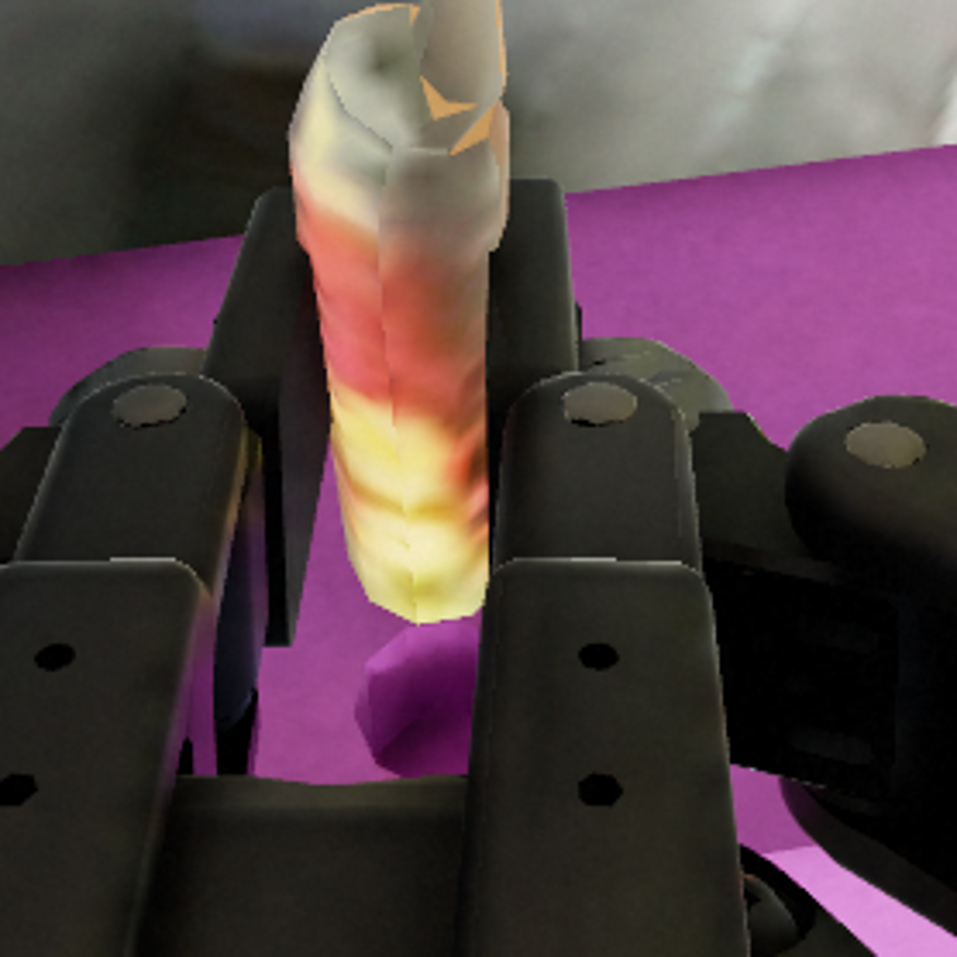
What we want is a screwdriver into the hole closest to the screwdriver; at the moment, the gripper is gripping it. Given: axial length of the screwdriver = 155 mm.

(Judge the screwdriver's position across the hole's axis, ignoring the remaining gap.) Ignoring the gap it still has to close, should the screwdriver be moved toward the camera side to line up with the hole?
Yes
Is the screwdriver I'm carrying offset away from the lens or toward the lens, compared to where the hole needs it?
It's offset away from the lens.
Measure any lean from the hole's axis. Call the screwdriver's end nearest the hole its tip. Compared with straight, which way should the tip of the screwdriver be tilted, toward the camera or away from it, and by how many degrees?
Toward the camera, 8°
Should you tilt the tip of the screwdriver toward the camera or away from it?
toward
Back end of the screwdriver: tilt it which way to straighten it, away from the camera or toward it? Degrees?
Away from the camera, 8°
